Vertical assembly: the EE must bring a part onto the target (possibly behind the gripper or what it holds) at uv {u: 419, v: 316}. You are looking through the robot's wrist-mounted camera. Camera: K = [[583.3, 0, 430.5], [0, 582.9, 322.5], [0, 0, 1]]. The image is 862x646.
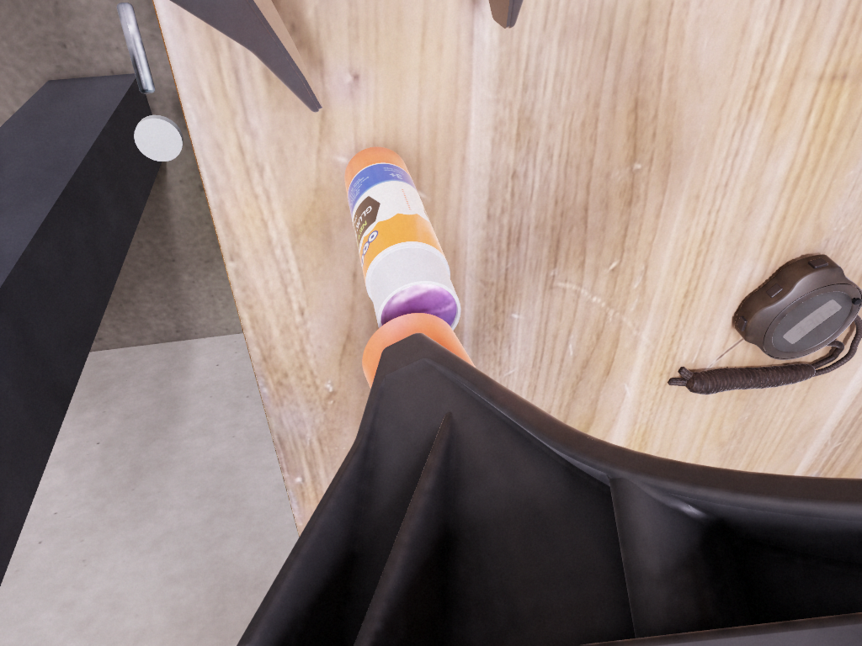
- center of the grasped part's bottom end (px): (410, 355)
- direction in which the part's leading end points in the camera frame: [-0.31, -0.51, 0.80]
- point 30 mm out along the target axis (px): (442, 389)
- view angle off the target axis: 39 degrees
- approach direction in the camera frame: [-0.20, -0.61, 0.77]
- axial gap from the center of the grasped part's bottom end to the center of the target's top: 11.9 mm
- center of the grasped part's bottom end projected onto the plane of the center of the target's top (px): (403, 328)
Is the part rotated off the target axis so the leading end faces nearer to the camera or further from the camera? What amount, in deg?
4 degrees further
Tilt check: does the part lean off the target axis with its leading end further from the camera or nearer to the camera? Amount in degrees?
4 degrees further
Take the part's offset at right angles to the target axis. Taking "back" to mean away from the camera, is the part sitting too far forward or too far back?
too far back
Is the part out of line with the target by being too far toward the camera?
No
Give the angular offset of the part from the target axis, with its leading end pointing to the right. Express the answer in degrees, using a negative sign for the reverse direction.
-8
